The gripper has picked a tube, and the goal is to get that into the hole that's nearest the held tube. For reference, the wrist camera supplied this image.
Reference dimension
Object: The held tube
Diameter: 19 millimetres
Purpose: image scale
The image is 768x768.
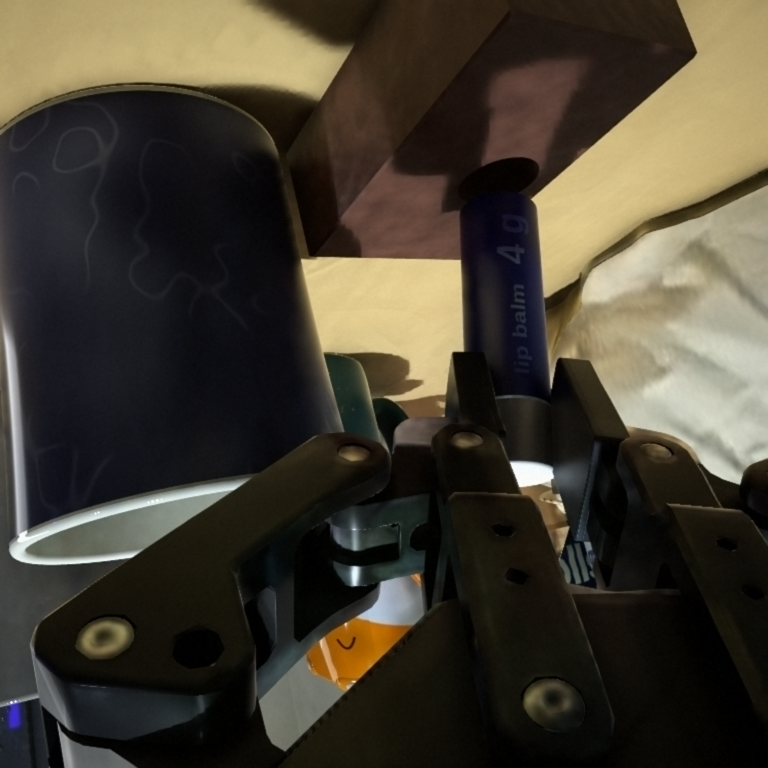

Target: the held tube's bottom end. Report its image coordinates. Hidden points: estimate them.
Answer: (498, 213)

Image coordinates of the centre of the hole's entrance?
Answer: (498, 181)

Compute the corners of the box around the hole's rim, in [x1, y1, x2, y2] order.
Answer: [457, 157, 539, 203]

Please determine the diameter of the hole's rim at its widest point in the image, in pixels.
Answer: 86

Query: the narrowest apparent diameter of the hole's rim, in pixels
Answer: 38

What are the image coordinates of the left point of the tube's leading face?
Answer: (460, 219)

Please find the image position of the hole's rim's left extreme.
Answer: (458, 195)

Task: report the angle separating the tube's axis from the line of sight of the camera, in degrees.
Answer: 55

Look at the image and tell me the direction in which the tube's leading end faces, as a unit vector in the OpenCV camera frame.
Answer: [0.01, -0.92, 0.38]

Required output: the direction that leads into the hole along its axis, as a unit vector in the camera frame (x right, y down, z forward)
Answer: [-0.23, -0.94, 0.26]

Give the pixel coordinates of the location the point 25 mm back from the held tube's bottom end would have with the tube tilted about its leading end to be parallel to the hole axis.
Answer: (526, 305)

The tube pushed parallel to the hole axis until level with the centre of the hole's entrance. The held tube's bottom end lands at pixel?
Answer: (492, 195)

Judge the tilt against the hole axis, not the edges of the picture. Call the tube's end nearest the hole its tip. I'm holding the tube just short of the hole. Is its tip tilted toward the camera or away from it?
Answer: Away from the camera.

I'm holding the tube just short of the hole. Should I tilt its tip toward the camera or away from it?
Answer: Toward the camera.

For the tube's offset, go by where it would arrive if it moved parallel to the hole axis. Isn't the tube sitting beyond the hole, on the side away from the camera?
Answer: Yes

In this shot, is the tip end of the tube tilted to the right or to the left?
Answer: It's tilted to the right.

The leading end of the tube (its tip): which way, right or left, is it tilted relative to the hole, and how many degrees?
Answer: Right, 11°
